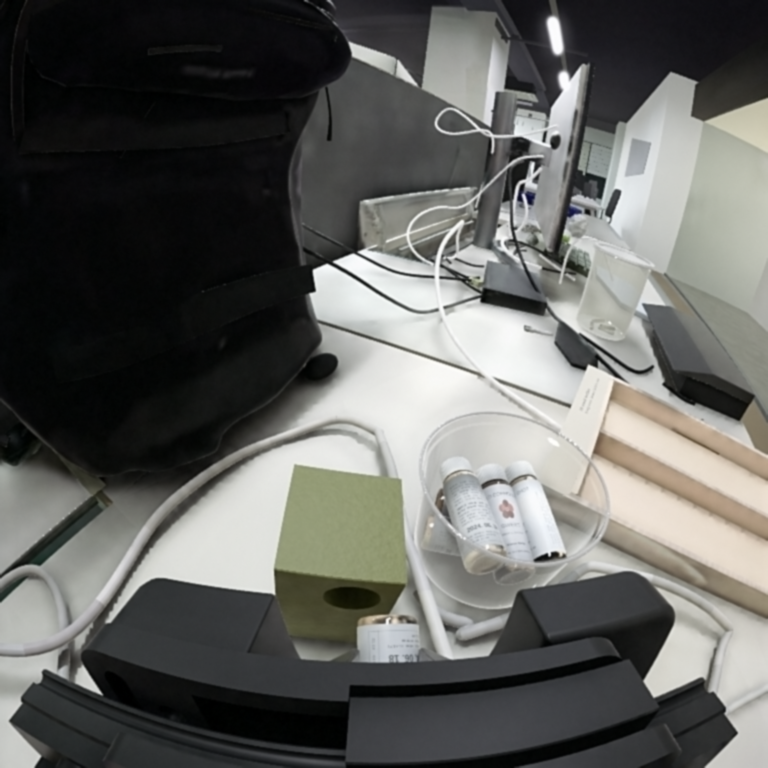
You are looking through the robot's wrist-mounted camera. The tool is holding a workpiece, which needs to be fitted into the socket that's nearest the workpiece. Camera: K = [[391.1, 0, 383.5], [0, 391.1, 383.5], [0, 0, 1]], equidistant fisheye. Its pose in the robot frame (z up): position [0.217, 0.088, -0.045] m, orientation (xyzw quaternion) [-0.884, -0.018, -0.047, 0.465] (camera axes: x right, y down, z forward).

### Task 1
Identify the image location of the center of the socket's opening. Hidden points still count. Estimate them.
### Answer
(351,598)
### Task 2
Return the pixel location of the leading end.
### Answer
(387,618)
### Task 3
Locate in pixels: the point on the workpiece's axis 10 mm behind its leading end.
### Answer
(388,642)
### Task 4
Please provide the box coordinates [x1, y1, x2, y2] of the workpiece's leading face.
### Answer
[357, 613, 417, 621]
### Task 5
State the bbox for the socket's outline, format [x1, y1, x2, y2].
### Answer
[322, 586, 380, 609]
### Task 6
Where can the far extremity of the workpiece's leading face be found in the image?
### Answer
(386,621)
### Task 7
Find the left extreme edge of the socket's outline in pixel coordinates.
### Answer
(322,597)
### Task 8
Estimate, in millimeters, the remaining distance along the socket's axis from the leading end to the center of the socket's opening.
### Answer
11.3 mm
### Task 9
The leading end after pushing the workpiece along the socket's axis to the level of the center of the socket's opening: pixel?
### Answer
(387,593)
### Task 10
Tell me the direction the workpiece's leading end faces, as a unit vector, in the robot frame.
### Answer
[-0.04, 0.97, 0.23]
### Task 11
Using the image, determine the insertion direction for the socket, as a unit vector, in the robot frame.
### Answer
[0.00, 1.00, 0.00]
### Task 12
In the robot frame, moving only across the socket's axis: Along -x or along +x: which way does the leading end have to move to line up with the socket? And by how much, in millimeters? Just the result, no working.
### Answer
14.2 mm -x
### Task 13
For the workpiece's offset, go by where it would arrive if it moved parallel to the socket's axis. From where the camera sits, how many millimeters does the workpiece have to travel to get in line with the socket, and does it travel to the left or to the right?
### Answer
14.6 mm, to the left
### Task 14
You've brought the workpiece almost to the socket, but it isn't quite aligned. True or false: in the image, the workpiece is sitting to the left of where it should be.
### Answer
False
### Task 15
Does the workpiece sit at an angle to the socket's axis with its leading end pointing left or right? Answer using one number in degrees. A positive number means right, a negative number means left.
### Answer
-1.6
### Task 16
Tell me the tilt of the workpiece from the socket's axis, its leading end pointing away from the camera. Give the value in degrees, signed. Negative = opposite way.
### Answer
-13.3
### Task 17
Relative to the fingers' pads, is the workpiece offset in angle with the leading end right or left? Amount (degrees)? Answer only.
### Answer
1.5° left
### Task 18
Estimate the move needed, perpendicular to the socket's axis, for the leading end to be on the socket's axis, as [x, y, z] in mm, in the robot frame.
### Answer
[-14.2, 0.0, -7.1]
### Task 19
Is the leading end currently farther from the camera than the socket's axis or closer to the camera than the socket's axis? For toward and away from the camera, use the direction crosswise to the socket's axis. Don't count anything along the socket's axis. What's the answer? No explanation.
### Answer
Closer
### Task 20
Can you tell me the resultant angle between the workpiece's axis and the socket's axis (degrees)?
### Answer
13.3
